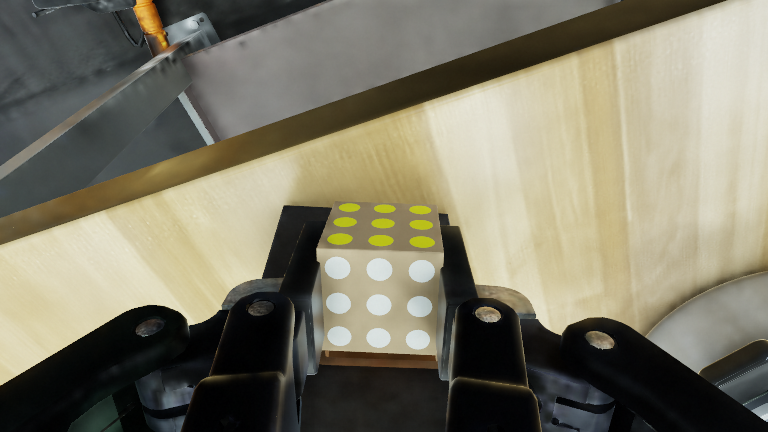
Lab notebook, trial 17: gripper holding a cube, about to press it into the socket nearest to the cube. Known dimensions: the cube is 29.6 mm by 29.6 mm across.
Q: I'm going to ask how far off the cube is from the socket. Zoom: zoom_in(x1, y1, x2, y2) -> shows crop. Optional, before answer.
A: zoom_in(210, 82, 560, 432)
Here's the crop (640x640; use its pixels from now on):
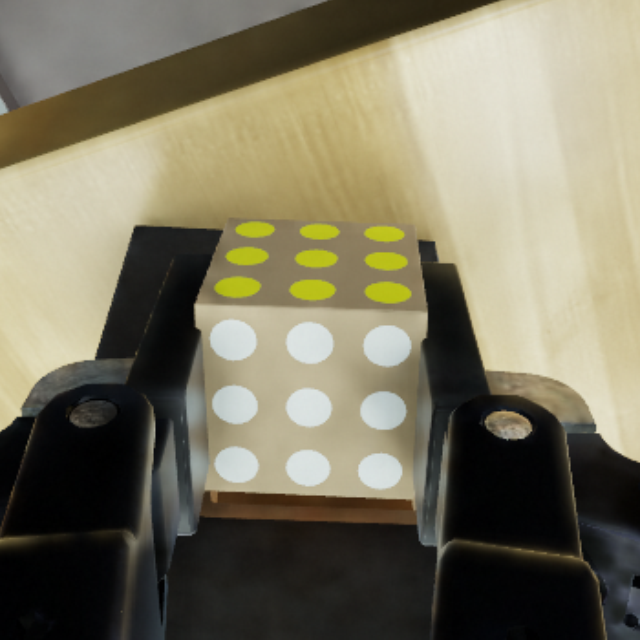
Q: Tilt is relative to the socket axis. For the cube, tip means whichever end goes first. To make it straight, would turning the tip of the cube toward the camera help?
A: No
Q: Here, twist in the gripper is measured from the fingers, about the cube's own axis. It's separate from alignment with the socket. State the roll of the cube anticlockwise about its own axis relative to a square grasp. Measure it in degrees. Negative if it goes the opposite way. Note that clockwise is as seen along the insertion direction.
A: -1
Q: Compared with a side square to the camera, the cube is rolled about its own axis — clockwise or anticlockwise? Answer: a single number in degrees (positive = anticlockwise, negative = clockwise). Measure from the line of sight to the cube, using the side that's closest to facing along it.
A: -2
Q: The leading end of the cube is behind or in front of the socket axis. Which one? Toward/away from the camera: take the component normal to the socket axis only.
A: In front
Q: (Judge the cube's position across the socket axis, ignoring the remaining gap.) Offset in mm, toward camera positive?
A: 9 mm
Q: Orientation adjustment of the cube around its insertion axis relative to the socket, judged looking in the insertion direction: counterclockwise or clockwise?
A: counterclockwise
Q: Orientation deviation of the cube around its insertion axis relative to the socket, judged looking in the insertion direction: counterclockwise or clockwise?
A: clockwise
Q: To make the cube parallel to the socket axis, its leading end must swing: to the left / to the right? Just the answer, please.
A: Left
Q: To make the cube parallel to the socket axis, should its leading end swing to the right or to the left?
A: Left
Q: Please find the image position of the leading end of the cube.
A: (313, 433)
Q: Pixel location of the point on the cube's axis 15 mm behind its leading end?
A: (314, 348)
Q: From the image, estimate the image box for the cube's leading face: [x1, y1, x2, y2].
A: [201, 377, 415, 502]
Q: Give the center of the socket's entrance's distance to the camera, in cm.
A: 14.5 cm
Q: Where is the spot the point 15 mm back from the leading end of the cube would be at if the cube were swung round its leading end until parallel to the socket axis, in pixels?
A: (320, 360)
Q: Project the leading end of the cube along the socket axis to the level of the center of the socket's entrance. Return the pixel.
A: (310, 461)
